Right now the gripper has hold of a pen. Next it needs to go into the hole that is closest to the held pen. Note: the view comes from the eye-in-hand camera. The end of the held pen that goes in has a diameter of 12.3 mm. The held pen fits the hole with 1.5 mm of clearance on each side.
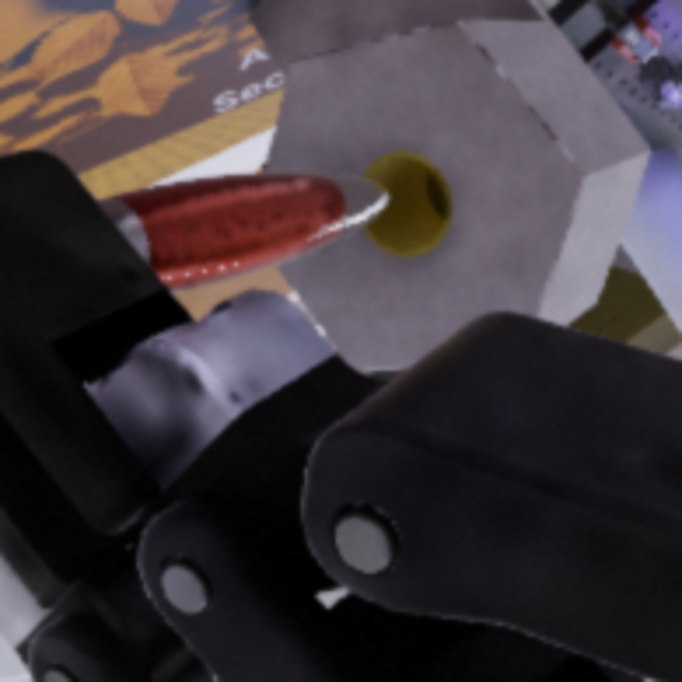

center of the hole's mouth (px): (403, 204)
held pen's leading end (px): (379, 197)
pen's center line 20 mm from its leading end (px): (296, 213)
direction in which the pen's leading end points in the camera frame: [0.67, -0.15, 0.73]
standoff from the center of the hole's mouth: 12.4 mm
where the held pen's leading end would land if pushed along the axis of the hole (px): (414, 186)
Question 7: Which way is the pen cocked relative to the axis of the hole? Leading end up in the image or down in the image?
down
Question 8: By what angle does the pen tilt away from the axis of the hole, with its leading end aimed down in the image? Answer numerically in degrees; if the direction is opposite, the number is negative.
3
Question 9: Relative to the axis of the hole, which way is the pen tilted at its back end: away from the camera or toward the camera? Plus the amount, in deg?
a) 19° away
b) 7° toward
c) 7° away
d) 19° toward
c
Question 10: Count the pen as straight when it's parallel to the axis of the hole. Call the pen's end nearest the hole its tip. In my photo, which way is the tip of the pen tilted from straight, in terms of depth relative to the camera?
Toward the camera
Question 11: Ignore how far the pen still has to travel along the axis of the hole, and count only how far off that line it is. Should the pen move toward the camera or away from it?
away
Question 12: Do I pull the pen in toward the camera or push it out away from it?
Push it out away from the camera, 2.9 mm.
